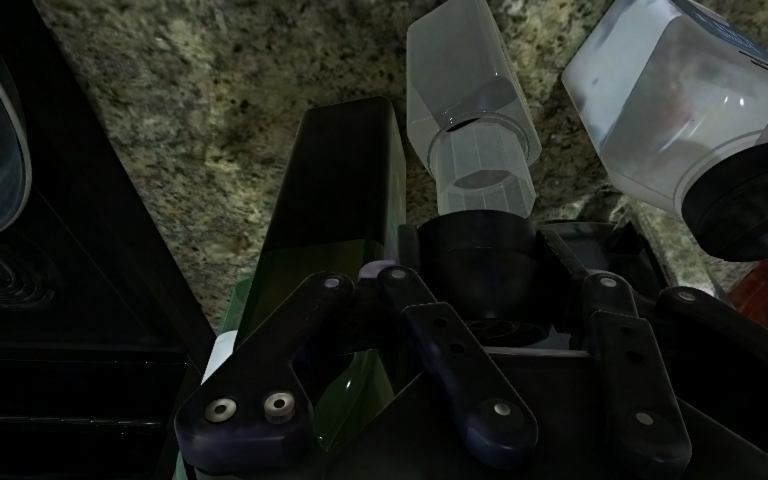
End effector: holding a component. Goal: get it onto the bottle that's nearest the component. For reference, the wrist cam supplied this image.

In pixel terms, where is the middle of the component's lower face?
(472, 238)

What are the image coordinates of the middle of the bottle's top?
(486, 204)

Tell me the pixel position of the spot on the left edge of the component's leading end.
(413, 244)

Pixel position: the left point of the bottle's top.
(438, 212)

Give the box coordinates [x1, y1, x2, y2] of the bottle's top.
[438, 167, 535, 236]

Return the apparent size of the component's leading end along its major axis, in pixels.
123 px

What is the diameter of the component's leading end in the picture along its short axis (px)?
53 px

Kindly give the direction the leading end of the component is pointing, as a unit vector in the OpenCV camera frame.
[0.02, -0.90, 0.44]

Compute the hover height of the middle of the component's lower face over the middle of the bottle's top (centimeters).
2.2 cm

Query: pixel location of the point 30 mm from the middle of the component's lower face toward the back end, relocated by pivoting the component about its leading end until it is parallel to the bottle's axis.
(480, 302)

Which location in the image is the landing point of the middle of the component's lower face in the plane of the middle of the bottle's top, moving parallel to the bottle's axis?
(466, 200)

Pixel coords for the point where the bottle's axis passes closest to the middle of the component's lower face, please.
(493, 242)

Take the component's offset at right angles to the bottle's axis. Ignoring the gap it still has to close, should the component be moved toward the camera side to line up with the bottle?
No

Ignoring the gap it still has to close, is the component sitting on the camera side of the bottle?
Yes

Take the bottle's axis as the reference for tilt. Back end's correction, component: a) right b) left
a

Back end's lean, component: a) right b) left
b

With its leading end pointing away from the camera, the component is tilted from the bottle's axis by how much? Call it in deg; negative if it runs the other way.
-16
